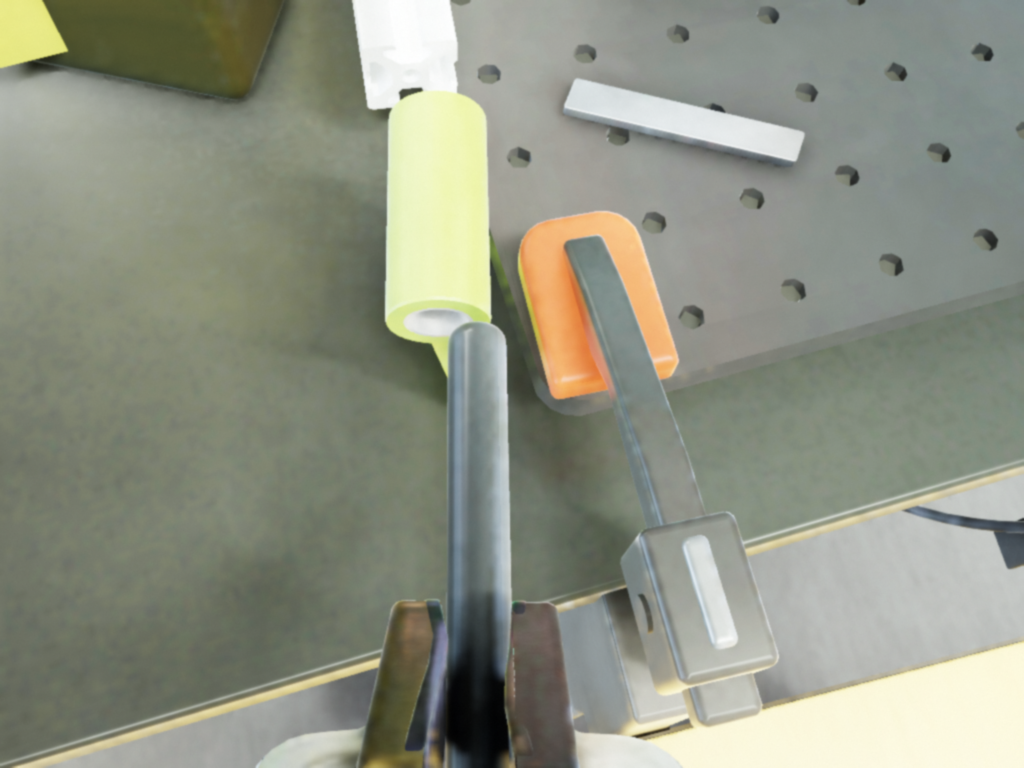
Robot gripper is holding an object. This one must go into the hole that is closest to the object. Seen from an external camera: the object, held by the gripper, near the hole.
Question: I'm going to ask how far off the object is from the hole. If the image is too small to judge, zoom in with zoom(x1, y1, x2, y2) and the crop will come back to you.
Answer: zoom(330, 240, 600, 510)
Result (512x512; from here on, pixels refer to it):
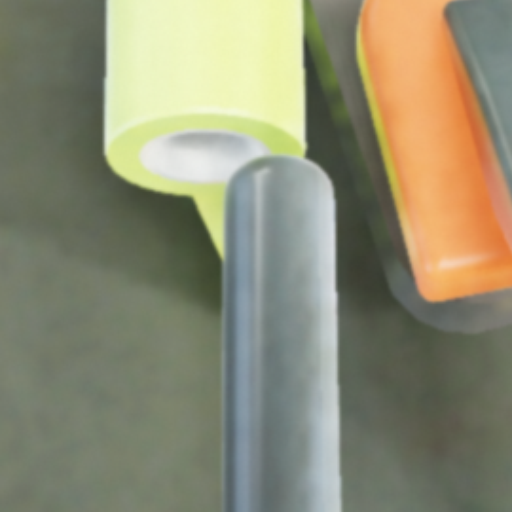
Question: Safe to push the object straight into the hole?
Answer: Not yet. Move the object 6.7 mm left and 3.6 mm farther from the camera. Then push it straight in.
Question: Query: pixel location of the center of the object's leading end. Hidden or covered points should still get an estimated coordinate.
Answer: (278, 167)
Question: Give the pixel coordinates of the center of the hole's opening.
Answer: (205, 156)
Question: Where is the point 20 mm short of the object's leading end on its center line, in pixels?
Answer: (279, 374)
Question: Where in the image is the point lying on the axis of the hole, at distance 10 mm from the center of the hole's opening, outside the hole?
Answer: (206, 256)
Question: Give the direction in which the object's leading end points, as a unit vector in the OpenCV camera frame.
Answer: [-0.02, -0.92, 0.39]
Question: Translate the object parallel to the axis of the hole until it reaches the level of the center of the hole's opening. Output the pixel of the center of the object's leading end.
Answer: (277, 139)
